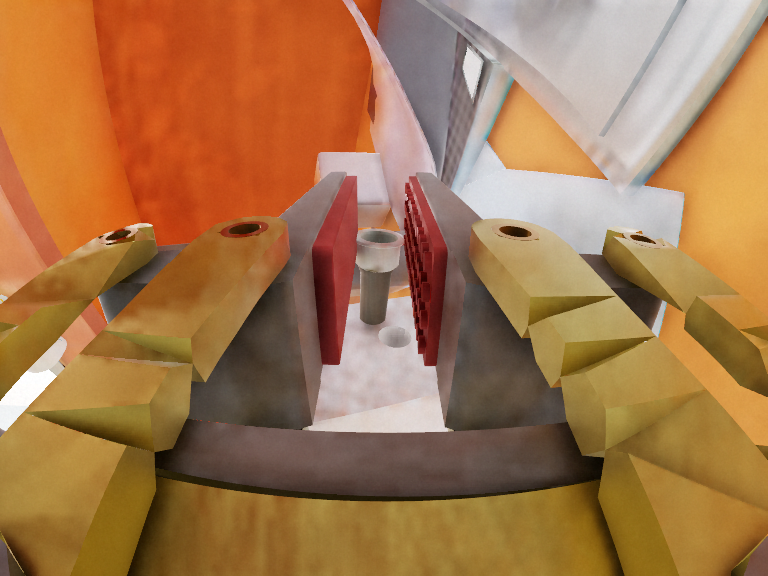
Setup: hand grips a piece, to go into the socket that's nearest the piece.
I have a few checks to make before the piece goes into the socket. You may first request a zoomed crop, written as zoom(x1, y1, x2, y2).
zoom(280, 200, 450, 370)
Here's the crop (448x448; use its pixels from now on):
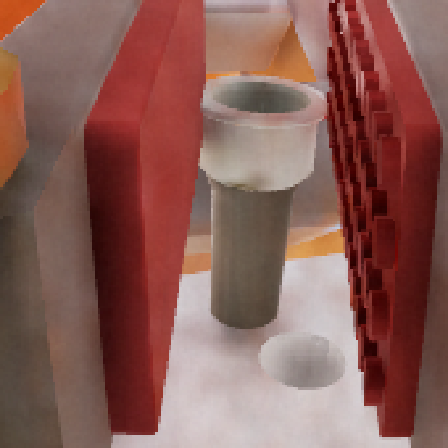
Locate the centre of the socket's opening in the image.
(303, 359)
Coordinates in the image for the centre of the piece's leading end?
(243, 313)
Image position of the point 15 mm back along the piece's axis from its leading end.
(252, 200)
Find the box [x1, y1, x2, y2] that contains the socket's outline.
[259, 332, 346, 389]
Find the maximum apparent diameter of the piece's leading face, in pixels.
69
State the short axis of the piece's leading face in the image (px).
36
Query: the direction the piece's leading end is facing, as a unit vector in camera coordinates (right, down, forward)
[-0.08, 0.89, 0.45]
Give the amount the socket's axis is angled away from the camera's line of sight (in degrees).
50
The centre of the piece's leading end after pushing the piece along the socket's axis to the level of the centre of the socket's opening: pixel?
(242, 320)
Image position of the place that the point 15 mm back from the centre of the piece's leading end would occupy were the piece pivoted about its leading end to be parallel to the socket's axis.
(255, 207)
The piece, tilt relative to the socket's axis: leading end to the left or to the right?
right
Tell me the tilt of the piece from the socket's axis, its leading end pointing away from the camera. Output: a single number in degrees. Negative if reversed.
-7
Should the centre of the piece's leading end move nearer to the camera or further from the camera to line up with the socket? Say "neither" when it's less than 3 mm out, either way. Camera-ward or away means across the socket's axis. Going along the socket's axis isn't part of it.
nearer
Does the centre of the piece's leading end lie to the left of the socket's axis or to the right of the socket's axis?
left
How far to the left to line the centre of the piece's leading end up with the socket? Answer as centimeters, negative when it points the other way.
-0.77
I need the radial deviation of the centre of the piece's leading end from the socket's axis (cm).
0.96
